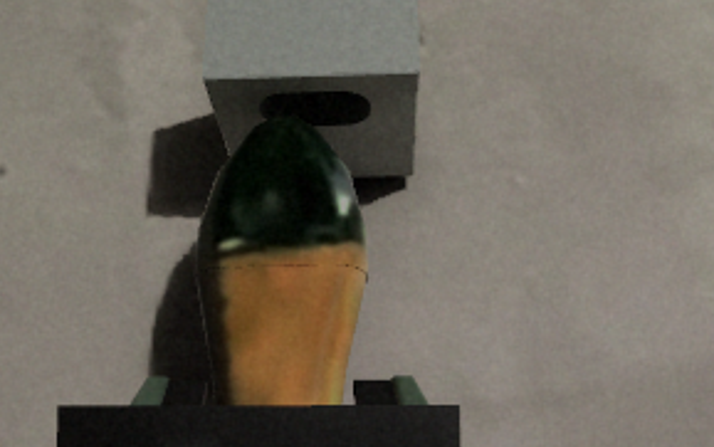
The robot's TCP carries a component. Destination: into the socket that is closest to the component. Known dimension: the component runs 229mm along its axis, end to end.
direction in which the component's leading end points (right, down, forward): [0.01, -0.93, 0.36]
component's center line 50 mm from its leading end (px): [280, 317]

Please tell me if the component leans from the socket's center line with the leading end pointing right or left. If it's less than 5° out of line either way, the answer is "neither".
neither
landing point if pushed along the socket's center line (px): [285, 112]
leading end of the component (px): [284, 116]
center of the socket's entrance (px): [314, 109]

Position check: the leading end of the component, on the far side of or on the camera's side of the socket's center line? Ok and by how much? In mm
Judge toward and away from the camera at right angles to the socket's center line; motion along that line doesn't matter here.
far side, 1.5 mm

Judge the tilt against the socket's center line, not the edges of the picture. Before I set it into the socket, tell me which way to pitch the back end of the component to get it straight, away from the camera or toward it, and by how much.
Away from the camera by 4°

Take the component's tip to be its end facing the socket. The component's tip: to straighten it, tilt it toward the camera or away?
Toward, by 4°.
